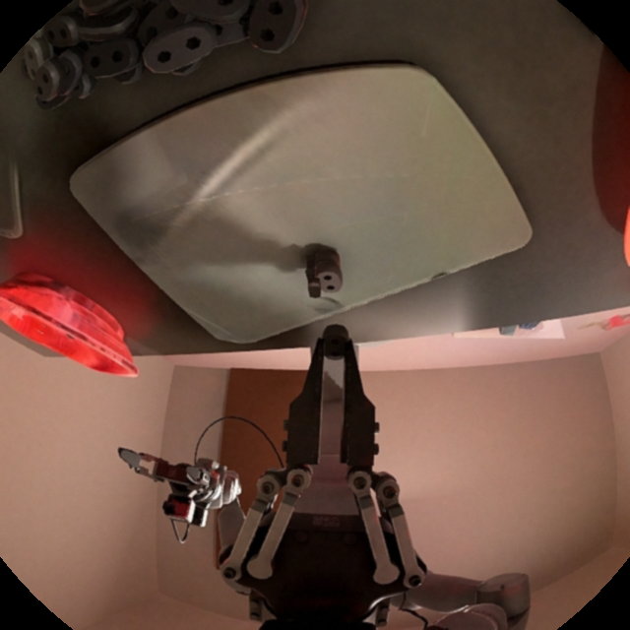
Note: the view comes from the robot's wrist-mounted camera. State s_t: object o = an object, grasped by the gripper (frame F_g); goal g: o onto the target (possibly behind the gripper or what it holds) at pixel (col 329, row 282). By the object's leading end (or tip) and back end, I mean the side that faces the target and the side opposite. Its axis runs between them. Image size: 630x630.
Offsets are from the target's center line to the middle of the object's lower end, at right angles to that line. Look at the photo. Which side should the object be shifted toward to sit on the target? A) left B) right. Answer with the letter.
A
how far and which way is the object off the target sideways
3 mm right
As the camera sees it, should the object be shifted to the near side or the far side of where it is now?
the near side
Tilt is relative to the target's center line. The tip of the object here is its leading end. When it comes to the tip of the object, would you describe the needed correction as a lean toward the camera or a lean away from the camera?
Toward
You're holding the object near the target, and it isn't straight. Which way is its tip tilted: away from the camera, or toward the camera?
away
